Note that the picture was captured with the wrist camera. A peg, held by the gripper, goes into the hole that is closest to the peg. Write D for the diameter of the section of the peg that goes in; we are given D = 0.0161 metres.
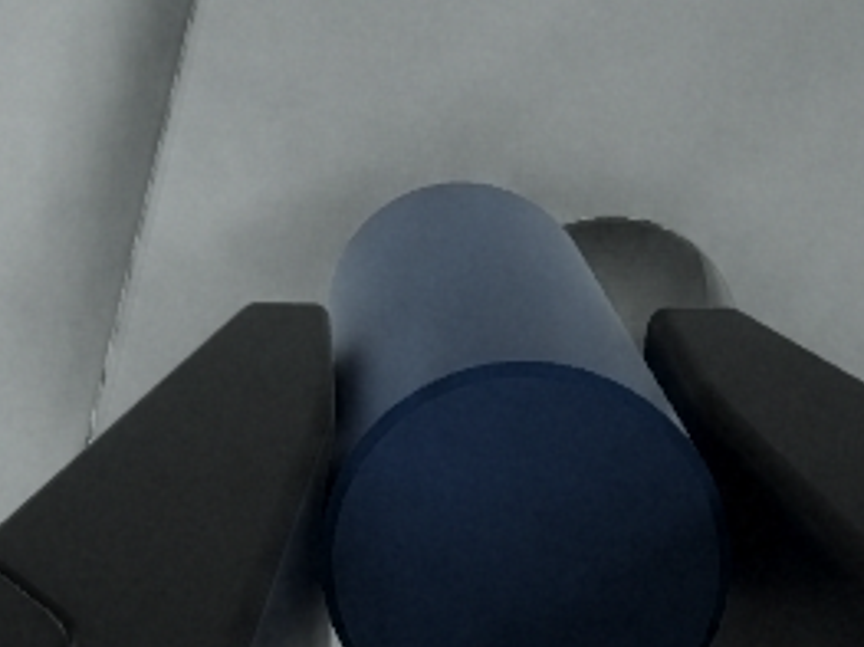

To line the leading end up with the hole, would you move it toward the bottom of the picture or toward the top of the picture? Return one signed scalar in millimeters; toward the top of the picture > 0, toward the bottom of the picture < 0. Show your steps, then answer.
Leading end at (460, 311), hole at (609, 342)
Gap along the axis ≈ 12.8 mm
Pushed straight in, it lands at (451, 268)
Its miss has a component of 71.2 px toward the top of the picture
Scale that way ≈ 14.78 px/mm
Offset = 71.2 / 14.78 = 4.8 mm
Answer: -4.8

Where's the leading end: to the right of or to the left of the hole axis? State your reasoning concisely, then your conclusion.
Leading end at (460, 311), hole at (609, 342)
Gap along the axis ≈ 12.8 mm
Pushed straight in, it lands at (451, 268)
Its miss has a component of 160.3 px to the left
Scale that way ≈ 15.28 px/mm
Offset = 160.3 / 15.28 = 10.5 mm
Answer: Left

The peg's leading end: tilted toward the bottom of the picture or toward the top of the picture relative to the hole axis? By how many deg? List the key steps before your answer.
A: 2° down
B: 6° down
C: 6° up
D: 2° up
Leading end at (460, 311)
30 mm back along its center line: (490, 434)
If it were straight, that would be at (489, 451)
The difference has a component of 16.9 px toward the top of the picture
At about 20.33 px/mm, that's 16.9 / 20.33 = 0.8 mm
Its back end leans asin(0.8 / 30) = 2° that way, so its leading end points toward the bottom of the picture
Answer: A

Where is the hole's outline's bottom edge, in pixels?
(606, 466)

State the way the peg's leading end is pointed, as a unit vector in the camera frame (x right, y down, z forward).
[0.09, -0.13, 0.99]

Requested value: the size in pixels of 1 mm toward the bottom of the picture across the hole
14.7
